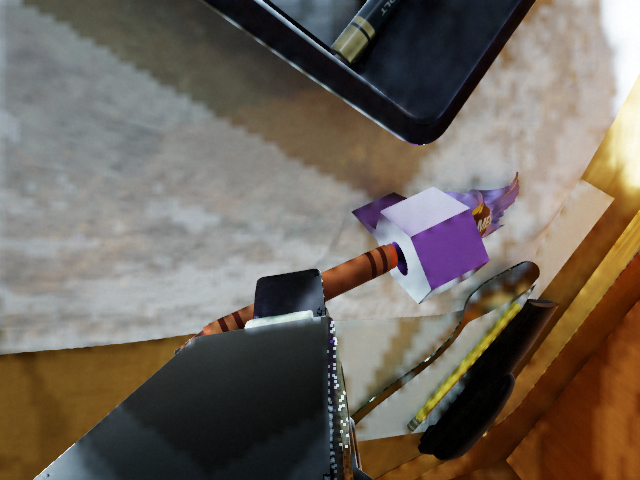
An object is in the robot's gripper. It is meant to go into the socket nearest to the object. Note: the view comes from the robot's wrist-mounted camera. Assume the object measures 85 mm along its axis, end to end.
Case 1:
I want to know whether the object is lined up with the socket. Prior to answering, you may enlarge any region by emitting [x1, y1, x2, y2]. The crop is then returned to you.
[300, 190, 470, 360]
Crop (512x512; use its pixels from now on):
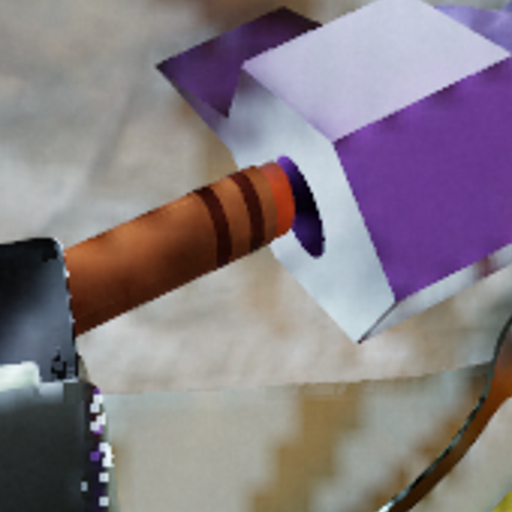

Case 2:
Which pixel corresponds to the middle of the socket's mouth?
(299, 207)

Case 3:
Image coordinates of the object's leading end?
(280, 196)

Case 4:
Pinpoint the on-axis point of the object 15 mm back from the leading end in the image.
(181, 242)

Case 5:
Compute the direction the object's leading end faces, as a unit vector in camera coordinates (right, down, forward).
[0.89, -0.37, 0.28]

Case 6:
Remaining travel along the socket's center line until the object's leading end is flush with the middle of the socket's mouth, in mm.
6 mm

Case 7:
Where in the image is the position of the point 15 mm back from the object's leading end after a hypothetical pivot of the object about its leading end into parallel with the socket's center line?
(178, 245)

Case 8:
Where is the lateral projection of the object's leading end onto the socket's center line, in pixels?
(263, 225)

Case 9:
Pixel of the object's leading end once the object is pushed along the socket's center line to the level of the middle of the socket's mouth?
(318, 177)

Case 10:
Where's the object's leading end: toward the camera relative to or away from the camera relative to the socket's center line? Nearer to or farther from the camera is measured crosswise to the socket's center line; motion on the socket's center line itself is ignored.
Toward

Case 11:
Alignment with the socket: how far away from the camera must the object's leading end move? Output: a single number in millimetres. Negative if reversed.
12
